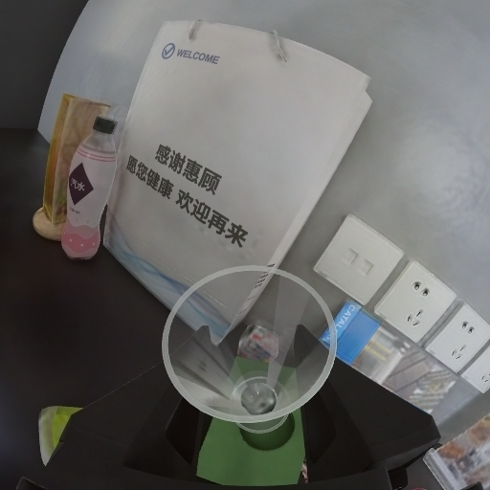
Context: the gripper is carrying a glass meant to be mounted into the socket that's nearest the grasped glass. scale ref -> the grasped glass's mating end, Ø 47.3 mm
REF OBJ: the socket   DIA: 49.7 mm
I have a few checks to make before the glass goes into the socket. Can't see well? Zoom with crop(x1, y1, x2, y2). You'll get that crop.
crop(120, 210, 400, 490)
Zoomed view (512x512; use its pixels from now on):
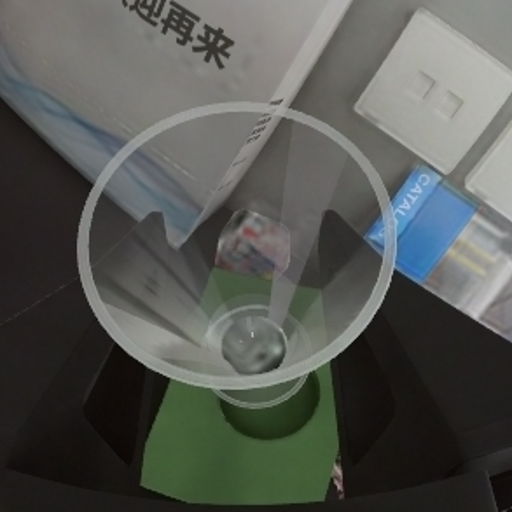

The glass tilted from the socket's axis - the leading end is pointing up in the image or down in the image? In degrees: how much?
4.2 degrees up

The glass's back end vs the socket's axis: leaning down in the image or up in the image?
Down

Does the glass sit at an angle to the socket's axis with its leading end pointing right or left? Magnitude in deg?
0.2 degrees left

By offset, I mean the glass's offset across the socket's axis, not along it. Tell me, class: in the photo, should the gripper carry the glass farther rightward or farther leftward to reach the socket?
It should carry it farther rightward.

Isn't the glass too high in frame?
Yes
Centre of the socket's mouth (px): (268, 392)
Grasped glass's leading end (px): (255, 355)
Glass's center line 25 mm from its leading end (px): (254, 347)
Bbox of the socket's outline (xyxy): [216, 346, 320, 440]
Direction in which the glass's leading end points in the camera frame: [0.08, 0.72, 0.69]
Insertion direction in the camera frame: [0.08, 0.77, 0.64]
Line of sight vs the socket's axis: 7.4 degrees
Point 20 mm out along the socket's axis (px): (268, 387)

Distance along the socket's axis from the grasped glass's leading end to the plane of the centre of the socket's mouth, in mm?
Hard to tell when looking along the axis: about 18 to 42 mm. A side view would settle it.
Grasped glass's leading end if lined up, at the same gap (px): (268, 382)
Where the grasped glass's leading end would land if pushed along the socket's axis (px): (257, 369)
